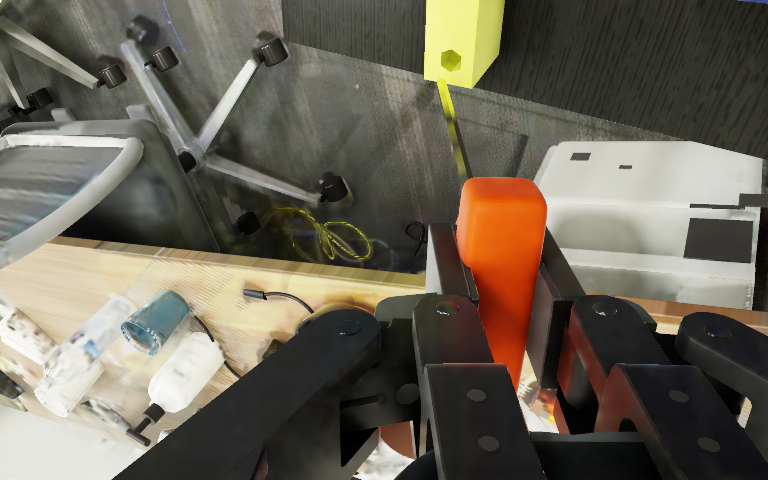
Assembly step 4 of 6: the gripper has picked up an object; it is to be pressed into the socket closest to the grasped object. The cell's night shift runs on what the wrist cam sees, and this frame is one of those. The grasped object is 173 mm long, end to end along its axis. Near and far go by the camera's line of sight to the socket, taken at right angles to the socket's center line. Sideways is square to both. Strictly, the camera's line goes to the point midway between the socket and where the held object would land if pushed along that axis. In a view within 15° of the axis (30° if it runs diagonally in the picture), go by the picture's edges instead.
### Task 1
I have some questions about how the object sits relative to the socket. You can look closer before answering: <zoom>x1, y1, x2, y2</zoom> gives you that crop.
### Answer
<zoom>370, 30, 480, 140</zoom>
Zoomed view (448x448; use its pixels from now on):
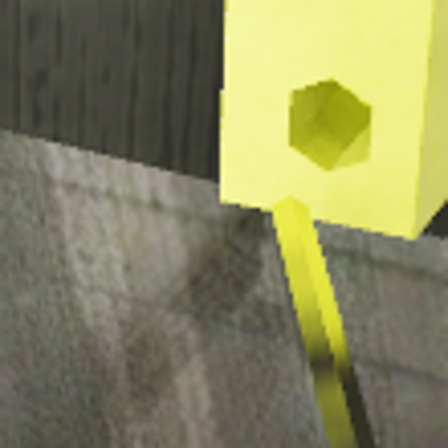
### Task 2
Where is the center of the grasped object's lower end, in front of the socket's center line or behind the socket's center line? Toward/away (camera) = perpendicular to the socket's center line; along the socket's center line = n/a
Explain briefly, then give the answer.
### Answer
Leading end at (288, 213), socket at (329, 125)
Gap along the axis ≈ 5.9 mm
Pushed straight in, it lands at (307, 191)
Its miss has a component of 63.3 px away from the viewer
Scale that way ≈ 8.11 px/mm
Offset = 63.3 / 8.11 = 7.8 mm
Answer: Behind
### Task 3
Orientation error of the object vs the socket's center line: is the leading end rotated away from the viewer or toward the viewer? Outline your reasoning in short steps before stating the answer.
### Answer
Leading end at (288, 213)
50 mm back along its center line: (326, 390)
If it were straight, that would be at (97, 432)
The difference has a component of 152.3 px toward the viewer
At about 8.65 px/mm, that's 152.3 / 8.65 = 17.6 mm
Its tail end leans asin(17.6 / 50) = 21° that way, so its leading end points away from the viewer
Answer: Away
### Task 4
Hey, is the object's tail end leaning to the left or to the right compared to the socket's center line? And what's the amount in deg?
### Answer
Right, 15°
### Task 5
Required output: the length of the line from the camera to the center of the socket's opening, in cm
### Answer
29.8 cm
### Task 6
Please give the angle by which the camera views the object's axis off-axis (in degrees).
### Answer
19°
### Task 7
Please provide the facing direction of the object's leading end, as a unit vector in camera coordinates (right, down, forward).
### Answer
[0.00, -0.53, 0.85]
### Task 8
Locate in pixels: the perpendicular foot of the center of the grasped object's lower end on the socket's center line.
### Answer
(310, 147)
